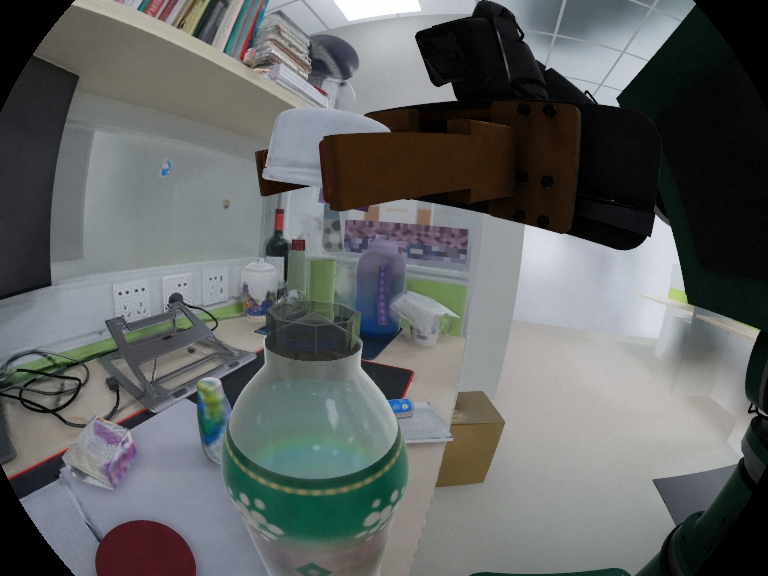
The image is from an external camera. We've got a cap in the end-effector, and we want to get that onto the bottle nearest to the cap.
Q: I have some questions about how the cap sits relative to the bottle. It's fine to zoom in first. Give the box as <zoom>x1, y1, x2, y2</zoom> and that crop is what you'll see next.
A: <zoom>180, 110, 490, 420</zoom>
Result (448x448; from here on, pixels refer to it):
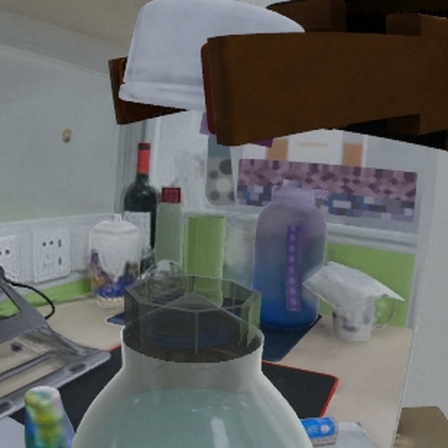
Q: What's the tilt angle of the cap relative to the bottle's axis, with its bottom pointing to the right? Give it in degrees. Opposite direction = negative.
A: -4.2
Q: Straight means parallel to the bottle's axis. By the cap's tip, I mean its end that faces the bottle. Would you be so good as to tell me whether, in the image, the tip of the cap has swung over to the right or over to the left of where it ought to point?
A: It has swung 4.2° over to the left.
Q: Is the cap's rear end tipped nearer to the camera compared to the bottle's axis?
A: Yes
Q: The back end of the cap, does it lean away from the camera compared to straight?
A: No
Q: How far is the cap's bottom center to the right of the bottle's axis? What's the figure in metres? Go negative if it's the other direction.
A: 0.0003
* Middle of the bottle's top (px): (193, 290)
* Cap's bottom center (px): (207, 110)
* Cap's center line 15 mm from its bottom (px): (223, 26)
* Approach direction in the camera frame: [-0.09, 0.98, 0.17]
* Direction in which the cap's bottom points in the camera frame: [-0.19, 0.94, 0.28]
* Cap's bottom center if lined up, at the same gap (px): (205, 111)
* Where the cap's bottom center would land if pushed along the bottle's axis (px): (195, 292)
